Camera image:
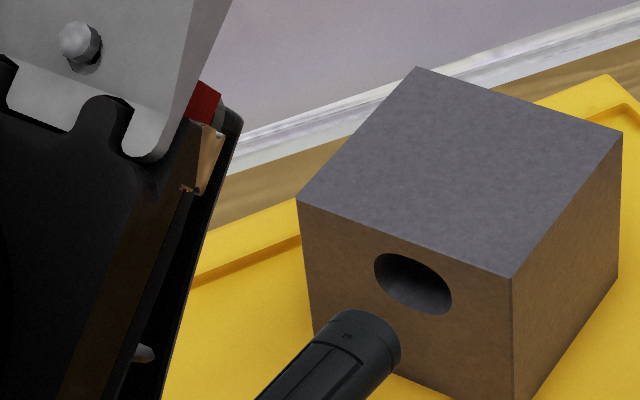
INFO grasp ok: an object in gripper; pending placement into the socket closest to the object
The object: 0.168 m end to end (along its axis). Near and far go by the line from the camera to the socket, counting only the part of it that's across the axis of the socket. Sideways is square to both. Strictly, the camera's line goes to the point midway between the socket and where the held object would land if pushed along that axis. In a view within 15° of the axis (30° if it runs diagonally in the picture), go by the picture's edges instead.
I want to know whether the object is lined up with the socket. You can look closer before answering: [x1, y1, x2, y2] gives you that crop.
[240, 150, 490, 400]
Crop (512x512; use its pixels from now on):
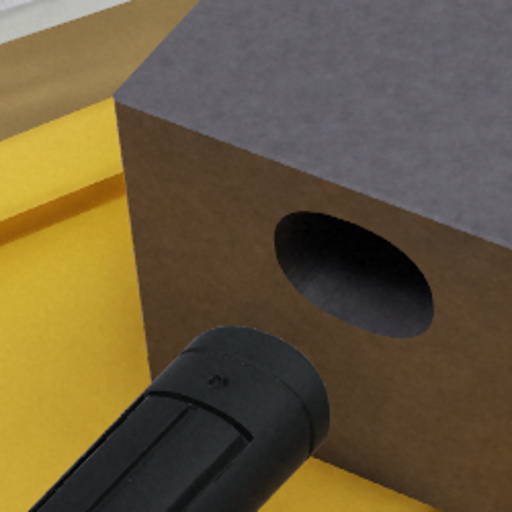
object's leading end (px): [270, 378]
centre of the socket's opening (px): [353, 275]
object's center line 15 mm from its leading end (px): [197, 453]
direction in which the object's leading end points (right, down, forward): [0.54, -0.48, 0.69]
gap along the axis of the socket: 21.5 mm
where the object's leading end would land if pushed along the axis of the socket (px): [369, 257]

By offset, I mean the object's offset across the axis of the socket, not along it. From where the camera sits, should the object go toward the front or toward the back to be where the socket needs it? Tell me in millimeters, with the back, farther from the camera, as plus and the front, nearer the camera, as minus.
+4.6 mm

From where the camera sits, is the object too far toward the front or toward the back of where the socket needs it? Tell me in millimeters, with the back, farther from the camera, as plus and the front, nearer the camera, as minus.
-4.6 mm

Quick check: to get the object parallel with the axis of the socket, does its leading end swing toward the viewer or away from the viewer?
toward

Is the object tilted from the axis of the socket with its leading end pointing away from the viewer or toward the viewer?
away
